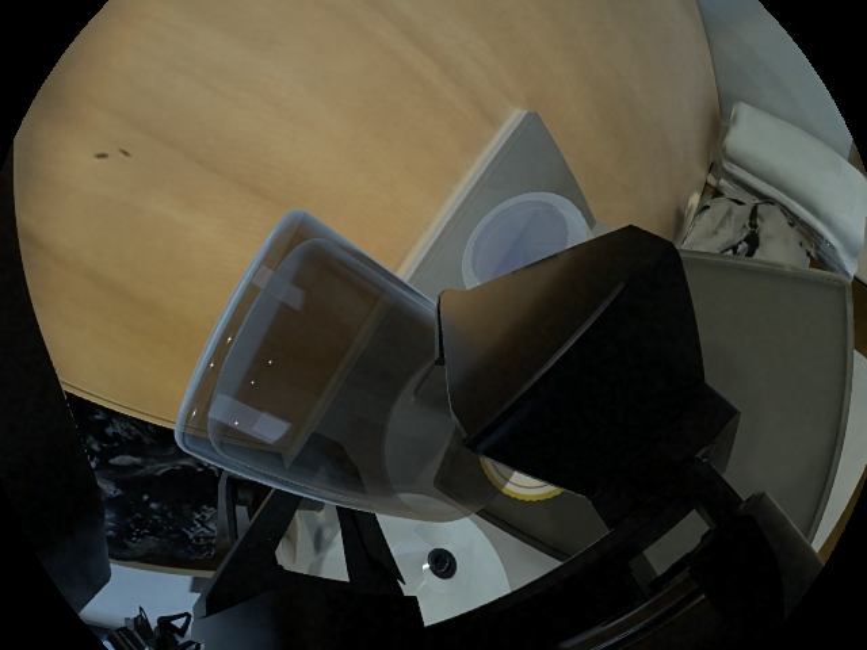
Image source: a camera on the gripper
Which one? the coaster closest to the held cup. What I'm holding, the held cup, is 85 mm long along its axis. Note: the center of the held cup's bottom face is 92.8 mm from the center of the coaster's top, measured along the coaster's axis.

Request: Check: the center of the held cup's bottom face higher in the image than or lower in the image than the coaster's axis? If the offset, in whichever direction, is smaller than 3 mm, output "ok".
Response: ok
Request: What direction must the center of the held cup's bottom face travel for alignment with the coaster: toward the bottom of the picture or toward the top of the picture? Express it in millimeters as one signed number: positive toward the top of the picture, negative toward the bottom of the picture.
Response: 0.6
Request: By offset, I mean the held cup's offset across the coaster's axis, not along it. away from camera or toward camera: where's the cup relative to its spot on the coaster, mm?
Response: toward camera, 4.1 mm
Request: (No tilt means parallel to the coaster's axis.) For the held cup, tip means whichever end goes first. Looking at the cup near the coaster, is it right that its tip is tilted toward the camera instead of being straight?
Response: Yes
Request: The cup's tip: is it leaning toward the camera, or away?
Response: toward
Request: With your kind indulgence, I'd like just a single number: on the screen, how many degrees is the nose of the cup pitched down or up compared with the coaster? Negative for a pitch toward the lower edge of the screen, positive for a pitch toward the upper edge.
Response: -9°
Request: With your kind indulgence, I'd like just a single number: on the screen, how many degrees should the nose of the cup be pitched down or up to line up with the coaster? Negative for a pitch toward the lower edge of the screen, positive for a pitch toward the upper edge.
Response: +9°
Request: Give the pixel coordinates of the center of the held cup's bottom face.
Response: (443, 427)
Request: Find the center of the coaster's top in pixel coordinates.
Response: (531, 438)
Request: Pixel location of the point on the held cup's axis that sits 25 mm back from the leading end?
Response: (394, 406)
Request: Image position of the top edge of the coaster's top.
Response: (538, 376)
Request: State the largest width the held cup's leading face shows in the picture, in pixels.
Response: 187
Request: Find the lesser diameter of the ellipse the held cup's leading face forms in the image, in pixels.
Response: 139
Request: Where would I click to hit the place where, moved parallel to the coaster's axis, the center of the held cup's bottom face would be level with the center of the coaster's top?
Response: (536, 440)
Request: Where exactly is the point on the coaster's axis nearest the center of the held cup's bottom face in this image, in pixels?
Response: (435, 424)
